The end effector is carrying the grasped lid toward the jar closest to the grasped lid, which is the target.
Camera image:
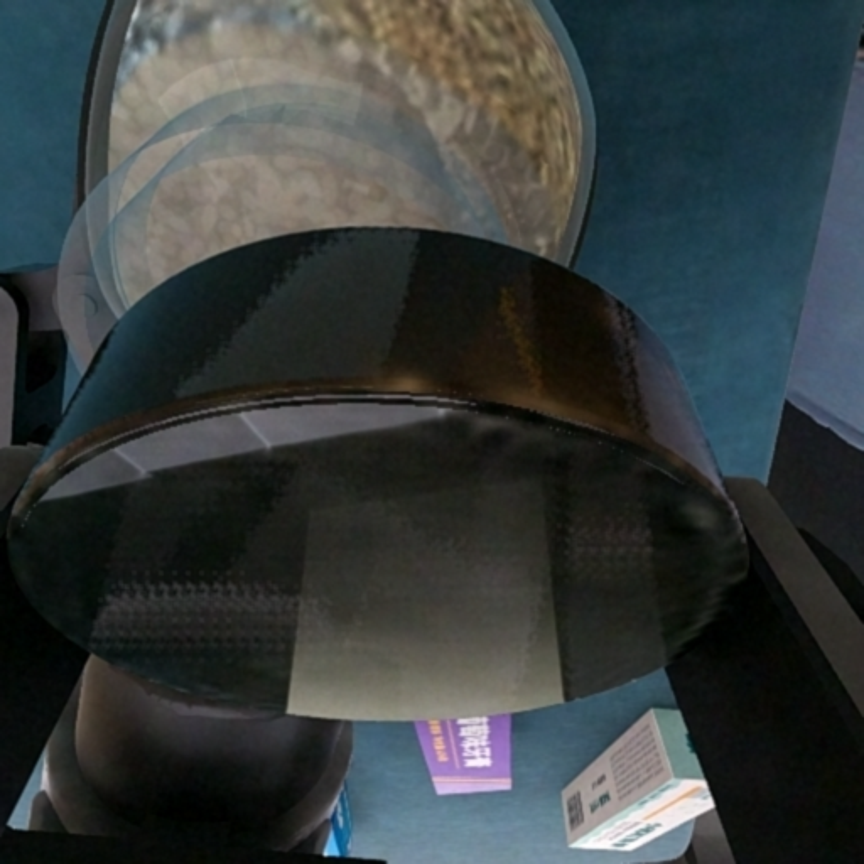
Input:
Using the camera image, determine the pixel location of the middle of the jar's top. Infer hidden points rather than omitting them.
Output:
[301, 368]
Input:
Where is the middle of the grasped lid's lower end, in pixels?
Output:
[395, 483]
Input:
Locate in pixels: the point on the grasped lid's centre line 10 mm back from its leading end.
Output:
[391, 560]
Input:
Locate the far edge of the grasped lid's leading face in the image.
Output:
[359, 602]
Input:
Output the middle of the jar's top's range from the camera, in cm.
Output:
8.0 cm
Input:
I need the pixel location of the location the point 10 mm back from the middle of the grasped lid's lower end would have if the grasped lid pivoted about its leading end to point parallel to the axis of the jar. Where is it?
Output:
[390, 555]
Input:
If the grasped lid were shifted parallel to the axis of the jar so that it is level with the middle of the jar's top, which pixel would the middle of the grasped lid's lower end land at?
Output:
[400, 388]
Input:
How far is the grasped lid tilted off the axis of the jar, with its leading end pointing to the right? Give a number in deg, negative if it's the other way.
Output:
-1
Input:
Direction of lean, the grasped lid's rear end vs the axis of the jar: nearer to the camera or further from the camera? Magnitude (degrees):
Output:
6° further
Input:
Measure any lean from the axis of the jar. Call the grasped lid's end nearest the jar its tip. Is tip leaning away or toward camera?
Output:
toward
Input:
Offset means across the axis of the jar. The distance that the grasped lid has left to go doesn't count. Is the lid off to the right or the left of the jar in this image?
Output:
The right
